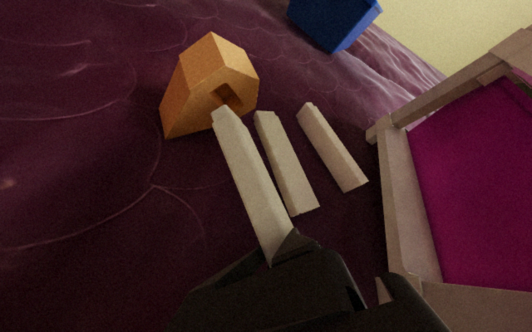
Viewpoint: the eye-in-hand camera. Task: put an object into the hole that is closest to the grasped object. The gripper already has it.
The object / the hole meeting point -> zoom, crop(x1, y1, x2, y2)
crop(90, 10, 360, 280)
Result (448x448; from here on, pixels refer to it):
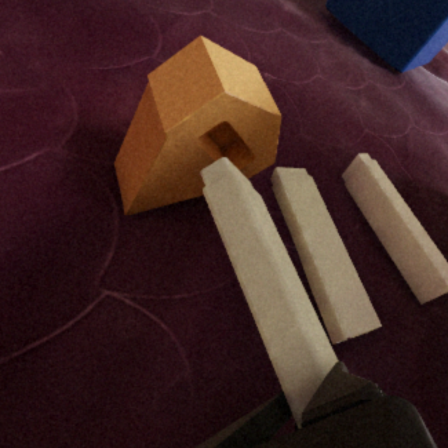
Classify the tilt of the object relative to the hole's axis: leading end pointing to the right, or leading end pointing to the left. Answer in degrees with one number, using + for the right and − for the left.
-2
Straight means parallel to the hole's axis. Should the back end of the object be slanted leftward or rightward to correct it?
It should be slanted leftward.
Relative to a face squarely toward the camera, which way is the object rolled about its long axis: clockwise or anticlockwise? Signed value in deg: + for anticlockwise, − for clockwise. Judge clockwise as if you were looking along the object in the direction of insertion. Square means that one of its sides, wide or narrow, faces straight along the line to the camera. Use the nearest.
16
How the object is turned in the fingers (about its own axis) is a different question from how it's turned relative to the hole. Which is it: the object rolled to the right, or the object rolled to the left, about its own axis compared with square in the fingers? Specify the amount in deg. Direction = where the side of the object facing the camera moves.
right, 1 degree
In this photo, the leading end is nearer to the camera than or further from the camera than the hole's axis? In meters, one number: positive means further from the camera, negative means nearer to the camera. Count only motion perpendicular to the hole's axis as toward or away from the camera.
-0.0066
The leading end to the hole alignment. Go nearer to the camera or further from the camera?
further
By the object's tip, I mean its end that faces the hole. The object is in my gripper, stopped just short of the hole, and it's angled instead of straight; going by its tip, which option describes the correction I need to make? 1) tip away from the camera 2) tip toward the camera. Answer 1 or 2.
1
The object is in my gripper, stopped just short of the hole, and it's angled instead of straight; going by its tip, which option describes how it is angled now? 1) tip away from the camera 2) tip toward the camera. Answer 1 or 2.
2
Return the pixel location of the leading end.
(227, 178)
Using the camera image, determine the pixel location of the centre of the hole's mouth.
(228, 150)
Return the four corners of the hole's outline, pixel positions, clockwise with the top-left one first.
(193, 140), (226, 118), (257, 158), (230, 175)
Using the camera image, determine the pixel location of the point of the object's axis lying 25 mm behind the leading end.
(243, 214)
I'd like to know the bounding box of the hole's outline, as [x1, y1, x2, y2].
[193, 118, 257, 175]
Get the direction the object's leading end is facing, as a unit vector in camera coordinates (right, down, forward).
[-0.41, -0.87, 0.26]
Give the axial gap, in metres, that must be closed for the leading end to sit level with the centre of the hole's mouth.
0.0250 m
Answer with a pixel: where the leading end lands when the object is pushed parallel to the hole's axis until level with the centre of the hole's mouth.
(215, 146)
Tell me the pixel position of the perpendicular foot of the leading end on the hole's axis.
(241, 181)
